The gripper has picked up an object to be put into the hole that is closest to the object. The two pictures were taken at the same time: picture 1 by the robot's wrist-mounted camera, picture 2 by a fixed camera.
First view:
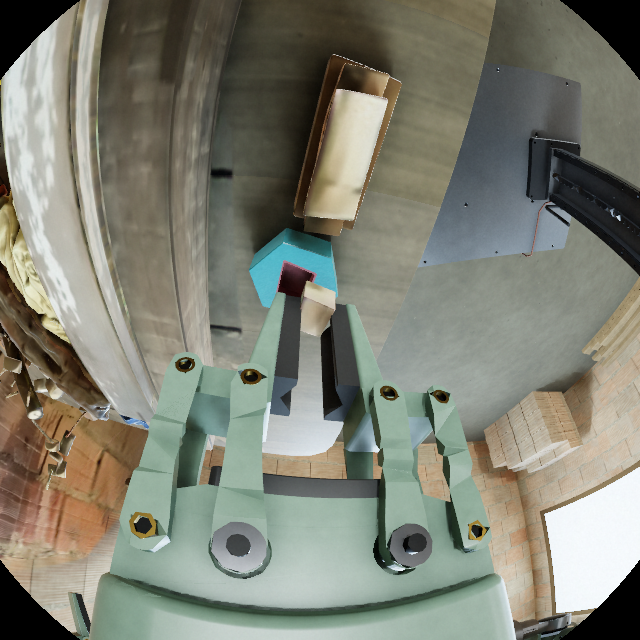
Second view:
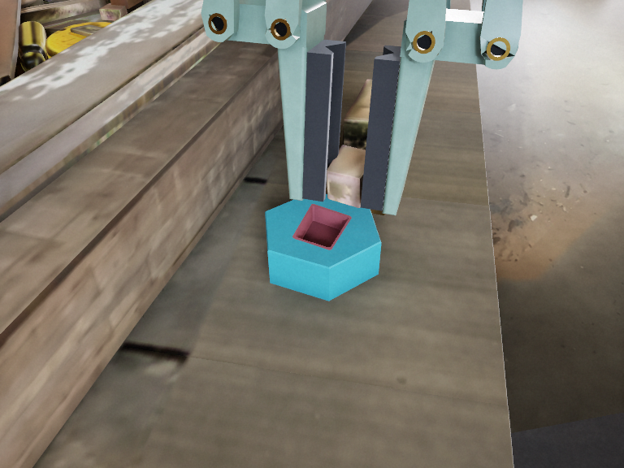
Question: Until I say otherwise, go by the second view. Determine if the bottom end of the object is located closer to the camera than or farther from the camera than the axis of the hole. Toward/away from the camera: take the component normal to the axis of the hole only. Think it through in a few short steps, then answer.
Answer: The second view: leading end at x=350, y=188, hole at x=320, y=225
The first view: leading end at x=314, y=300, hole at x=294, y=283
Let g be the gap along the axis, d the offset away from the second view's camera, and s the offset to the right in the second view
s ≈ 11.1 mm
In the second view it looks 13.8 mm out along the axis: 0.79 g + 0.61 d - 0.02 s = 13.8
In the first view it looks 6.4 mm out along the axis: 0.6 g - 0.79 d - 0.15 s = 6.4
Solving: g = 16.2 mm, d = 2.1 mm
Answer: Farther
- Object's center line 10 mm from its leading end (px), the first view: x=313, y=315
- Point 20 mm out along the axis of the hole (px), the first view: x=290, y=309
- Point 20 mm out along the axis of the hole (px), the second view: x=321, y=182
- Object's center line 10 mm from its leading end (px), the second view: x=351, y=166
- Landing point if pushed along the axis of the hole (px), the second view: x=349, y=223
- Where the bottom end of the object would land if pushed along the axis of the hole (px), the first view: x=315, y=280
